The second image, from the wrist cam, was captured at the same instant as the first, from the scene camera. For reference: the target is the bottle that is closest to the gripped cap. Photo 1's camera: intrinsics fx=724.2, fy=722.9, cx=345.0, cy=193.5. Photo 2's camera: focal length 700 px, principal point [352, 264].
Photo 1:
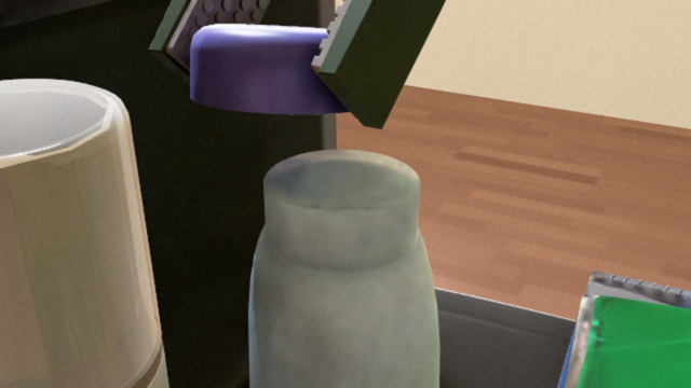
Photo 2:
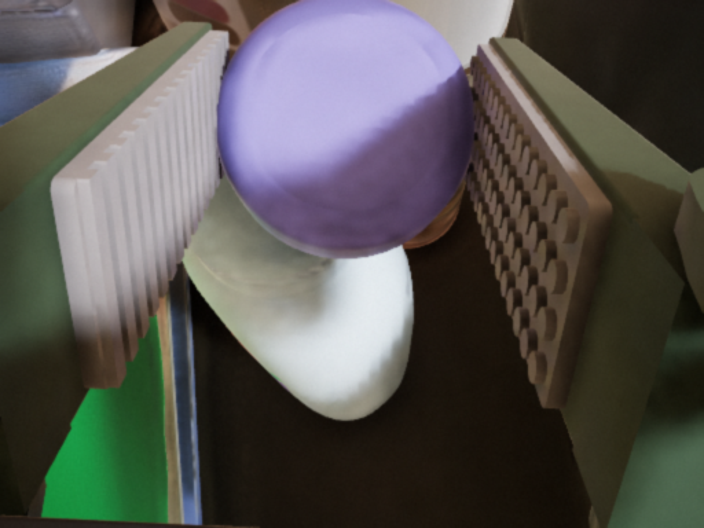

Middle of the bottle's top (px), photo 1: [342, 179]
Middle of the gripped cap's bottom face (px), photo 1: [279, 101]
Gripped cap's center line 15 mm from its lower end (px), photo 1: [281, 37]
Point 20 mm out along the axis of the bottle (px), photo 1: [342, 101]
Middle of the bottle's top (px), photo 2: [264, 189]
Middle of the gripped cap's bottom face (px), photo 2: [344, 141]
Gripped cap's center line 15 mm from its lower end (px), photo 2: [346, 115]
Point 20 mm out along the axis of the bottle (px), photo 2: [246, 143]
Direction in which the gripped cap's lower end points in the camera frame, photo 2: [-0.03, 0.10, 0.99]
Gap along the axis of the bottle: 17 mm
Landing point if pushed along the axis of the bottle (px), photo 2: [349, 181]
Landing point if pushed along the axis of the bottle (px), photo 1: [282, 165]

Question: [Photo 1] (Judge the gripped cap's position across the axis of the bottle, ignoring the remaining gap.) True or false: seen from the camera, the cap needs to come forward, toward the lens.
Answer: True

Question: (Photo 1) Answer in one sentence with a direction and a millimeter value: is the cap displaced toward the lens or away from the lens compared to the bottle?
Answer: It is displaced 9 mm away from the lens.

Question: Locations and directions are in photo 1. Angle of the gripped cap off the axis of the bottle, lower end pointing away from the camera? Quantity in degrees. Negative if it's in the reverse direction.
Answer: -12

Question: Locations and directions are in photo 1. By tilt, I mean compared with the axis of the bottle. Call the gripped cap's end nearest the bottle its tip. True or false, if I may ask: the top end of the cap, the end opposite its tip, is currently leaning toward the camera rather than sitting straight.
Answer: False

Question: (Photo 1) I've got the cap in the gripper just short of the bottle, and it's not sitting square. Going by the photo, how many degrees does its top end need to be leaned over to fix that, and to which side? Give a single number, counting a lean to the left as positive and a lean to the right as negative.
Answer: 3°

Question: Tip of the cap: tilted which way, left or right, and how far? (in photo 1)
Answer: 3° to the left

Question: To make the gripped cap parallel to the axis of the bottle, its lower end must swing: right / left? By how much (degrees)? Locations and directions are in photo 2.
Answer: Right, 1°

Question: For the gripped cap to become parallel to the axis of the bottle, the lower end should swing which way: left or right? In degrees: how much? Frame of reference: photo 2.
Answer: Right, 1°
